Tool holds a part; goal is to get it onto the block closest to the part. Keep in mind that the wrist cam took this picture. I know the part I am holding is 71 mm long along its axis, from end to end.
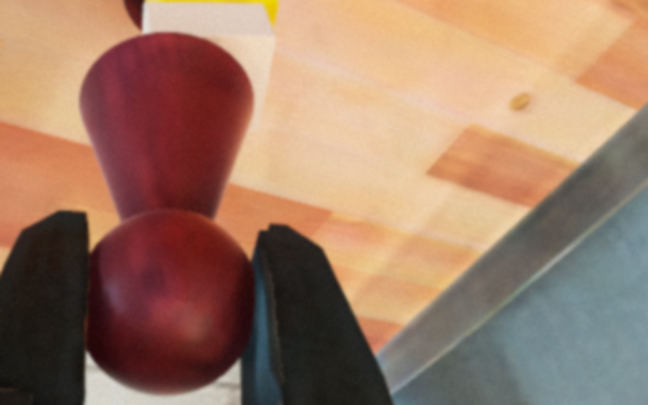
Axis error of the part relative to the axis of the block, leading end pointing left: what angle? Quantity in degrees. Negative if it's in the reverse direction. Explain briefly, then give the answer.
Leading end at (167, 103)
50 mm back along its center line: (169, 277)
If it were straight, that would be at (197, 277)
The difference has a component of 27.2 px left
At about 5.6 px/mm, that's 27.2 / 5.6 = 4.9 mm
Its back end leans asin(4.9 / 50) = 6° that way, so its leading end points right
Answer: -6
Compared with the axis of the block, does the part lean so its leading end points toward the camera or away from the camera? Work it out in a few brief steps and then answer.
Leading end at (167, 103)
50 mm back along its center line: (169, 277)
If it were straight, that would be at (197, 277)
The difference has a component of 4.5 px toward the camera
At about 3.41 px/mm, that's 4.5 / 3.41 = 1.3 mm
Its back end leans asin(1.3 / 50) = 1° that way, so its leading end points away from the camera
Answer: Away
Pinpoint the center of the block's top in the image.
(208, 88)
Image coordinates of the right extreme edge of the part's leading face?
(253, 91)
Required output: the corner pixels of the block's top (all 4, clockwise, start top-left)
(148, 35), (278, 35), (259, 133), (143, 136)
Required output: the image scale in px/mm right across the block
4.3
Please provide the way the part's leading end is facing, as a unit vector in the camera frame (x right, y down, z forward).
[-0.07, -0.69, 0.72]
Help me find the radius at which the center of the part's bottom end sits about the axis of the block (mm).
9.7 mm
